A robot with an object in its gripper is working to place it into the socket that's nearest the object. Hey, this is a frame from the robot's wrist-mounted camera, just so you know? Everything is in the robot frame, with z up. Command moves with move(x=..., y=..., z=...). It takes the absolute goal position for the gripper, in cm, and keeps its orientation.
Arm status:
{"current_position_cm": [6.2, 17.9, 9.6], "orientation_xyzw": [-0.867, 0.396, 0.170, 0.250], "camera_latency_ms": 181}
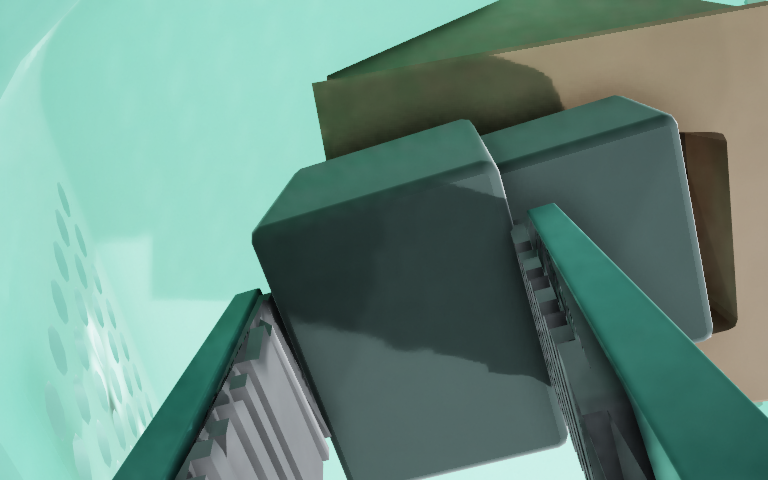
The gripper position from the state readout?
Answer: [6.2, 17.9, 9.6]
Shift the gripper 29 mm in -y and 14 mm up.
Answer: move(x=6.2, y=15.0, z=11.0)
